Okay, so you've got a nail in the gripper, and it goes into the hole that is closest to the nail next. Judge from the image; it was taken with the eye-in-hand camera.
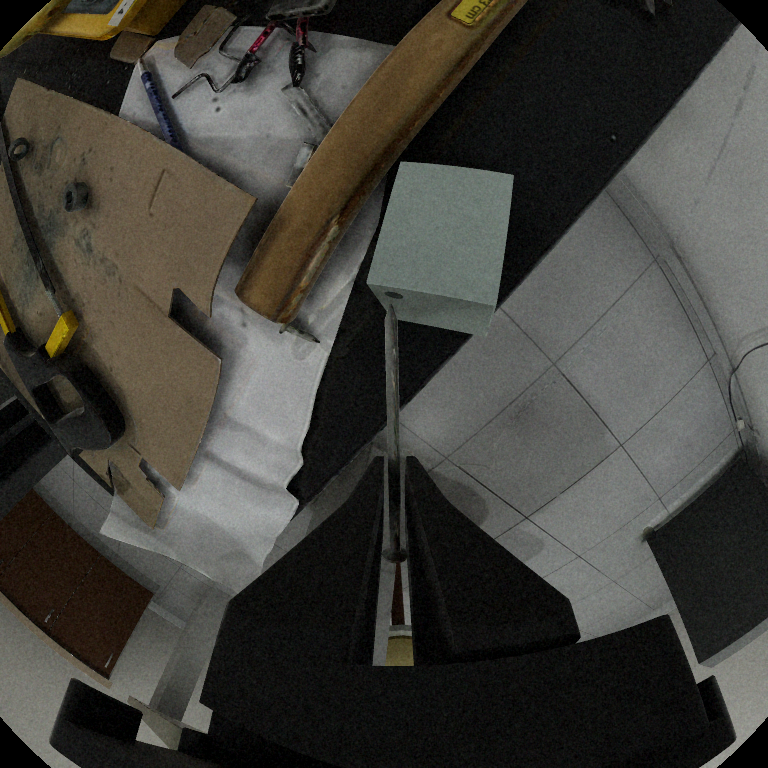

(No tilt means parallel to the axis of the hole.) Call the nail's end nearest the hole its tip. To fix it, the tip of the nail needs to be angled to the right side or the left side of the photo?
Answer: It needs to be angled to the right side.
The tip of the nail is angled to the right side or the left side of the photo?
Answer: It is angled to the left side.
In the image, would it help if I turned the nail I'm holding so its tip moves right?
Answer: Yes
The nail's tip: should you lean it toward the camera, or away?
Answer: away
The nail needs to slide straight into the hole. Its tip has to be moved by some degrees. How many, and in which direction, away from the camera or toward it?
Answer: 7 degrees, away from the camera.
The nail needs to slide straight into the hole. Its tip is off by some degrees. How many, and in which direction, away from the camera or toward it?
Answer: 7 degrees, toward the camera.
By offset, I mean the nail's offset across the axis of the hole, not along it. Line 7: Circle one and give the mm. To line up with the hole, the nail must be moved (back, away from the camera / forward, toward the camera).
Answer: Forward, toward the camera, 2.1 mm
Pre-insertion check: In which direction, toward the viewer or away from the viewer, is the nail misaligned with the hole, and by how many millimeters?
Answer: Away from the viewer, 2.1 mm
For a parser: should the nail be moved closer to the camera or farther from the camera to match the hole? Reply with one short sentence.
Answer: It should be moved closer to the camera.
